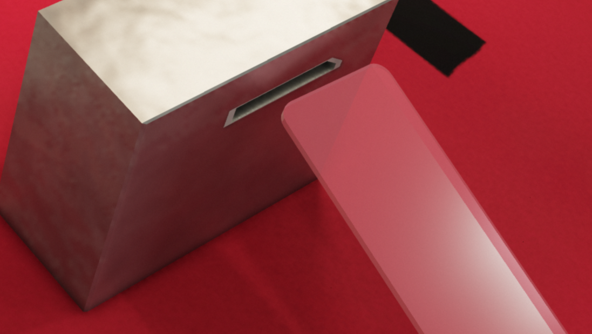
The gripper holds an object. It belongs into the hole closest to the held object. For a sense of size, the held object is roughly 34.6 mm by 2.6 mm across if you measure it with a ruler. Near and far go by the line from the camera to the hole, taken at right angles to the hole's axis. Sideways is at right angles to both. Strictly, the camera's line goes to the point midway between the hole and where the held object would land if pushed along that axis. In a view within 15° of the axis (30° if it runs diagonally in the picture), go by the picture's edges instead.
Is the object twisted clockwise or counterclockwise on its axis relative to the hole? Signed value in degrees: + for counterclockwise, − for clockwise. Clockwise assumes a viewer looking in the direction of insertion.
9

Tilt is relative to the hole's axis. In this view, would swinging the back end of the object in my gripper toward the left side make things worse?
Yes

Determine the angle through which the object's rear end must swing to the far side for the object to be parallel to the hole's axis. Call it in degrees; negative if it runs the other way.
-4

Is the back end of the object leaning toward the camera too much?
No

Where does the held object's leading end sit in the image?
[330, 84]

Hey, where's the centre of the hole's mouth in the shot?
[286, 88]

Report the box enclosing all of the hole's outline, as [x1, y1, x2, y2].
[233, 62, 336, 121]

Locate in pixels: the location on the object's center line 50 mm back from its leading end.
[435, 242]

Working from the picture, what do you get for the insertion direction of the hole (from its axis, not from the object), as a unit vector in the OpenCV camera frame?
[-0.65, -0.67, 0.35]

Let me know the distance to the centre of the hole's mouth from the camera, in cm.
43.6 cm

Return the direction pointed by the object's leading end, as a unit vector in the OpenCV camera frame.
[-0.52, -0.81, 0.28]

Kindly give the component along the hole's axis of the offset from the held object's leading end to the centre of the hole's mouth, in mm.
7.2 mm

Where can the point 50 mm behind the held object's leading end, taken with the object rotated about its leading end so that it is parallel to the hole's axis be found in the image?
[462, 217]

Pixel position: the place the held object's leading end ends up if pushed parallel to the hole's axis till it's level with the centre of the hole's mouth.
[311, 66]
